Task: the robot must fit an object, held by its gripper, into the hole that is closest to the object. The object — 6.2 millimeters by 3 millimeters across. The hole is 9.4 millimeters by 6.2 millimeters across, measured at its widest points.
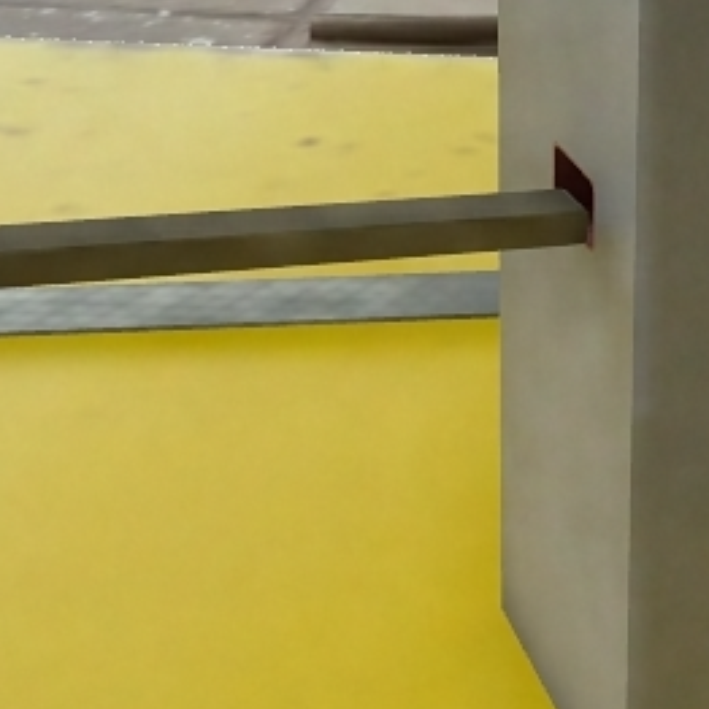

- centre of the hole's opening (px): (573,196)
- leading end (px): (577,215)
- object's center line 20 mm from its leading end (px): (344,232)
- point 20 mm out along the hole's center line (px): (345,229)
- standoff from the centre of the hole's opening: 1 mm
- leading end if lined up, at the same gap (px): (562,197)
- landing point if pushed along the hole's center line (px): (587,214)
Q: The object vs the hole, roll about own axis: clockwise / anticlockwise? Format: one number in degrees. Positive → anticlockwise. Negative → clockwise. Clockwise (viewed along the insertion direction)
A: 3
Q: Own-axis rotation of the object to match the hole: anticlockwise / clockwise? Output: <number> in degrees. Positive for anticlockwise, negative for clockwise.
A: -3
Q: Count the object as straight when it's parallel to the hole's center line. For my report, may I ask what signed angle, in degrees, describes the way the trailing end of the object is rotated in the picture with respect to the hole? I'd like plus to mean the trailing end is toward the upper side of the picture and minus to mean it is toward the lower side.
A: +4°
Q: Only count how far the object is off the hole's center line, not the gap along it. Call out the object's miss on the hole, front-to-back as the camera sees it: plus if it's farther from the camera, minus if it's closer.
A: -3 mm
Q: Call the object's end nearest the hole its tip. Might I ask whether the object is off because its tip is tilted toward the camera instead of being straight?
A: No
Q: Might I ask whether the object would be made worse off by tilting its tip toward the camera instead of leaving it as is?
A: No
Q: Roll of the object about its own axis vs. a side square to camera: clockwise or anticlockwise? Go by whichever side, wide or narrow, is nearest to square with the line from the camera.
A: clockwise
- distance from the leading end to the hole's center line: 3 mm
